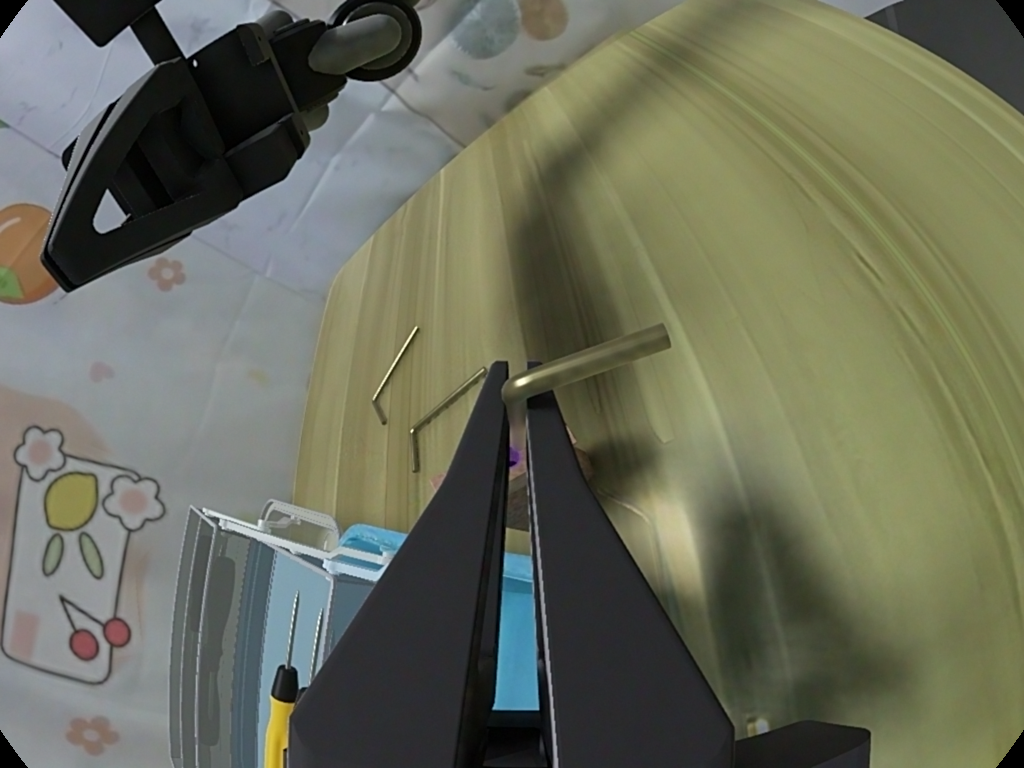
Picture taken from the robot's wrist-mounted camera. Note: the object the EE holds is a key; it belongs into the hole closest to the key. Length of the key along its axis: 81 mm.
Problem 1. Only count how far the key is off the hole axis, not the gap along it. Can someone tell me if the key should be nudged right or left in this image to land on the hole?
It should be nudged left.

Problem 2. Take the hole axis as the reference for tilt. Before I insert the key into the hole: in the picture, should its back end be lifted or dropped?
Lifted

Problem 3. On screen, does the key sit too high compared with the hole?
Yes
